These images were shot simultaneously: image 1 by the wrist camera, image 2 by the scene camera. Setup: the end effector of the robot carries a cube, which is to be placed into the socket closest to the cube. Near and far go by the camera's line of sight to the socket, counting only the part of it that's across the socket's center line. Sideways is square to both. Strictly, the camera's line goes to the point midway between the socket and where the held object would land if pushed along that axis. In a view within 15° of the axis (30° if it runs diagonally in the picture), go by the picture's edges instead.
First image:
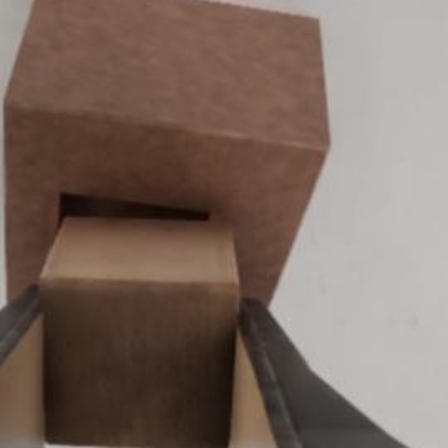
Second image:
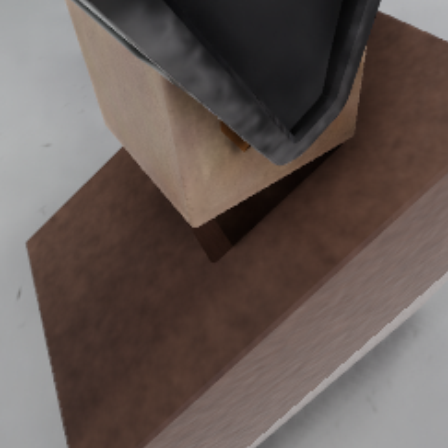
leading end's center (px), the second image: (222, 131)
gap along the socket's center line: 0.009 m
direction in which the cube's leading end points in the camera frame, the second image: [0.10, 0.77, 0.62]
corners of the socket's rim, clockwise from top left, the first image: (49, 190), (225, 215), (198, 312), (45, 292)
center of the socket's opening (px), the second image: (234, 145)
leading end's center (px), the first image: (145, 294)
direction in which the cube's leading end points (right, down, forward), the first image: [-0.01, -0.33, 0.94]
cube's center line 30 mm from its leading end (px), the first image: (137, 369)
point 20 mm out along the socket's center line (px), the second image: (170, 86)
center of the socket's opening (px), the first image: (129, 256)
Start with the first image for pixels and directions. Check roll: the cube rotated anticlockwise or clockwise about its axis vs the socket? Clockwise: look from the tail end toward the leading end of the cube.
anticlockwise
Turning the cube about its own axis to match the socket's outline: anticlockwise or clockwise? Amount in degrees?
clockwise, 7°
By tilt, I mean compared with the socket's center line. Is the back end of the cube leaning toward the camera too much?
Yes
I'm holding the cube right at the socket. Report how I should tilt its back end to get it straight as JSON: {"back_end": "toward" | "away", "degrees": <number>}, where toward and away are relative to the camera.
{"back_end": "away", "degrees": 31}
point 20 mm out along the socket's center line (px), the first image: (119, 343)
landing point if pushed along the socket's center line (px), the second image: (246, 154)
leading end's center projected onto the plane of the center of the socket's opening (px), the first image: (149, 257)
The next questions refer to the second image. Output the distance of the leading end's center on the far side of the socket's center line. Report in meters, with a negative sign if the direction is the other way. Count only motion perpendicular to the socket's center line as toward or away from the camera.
-0.004
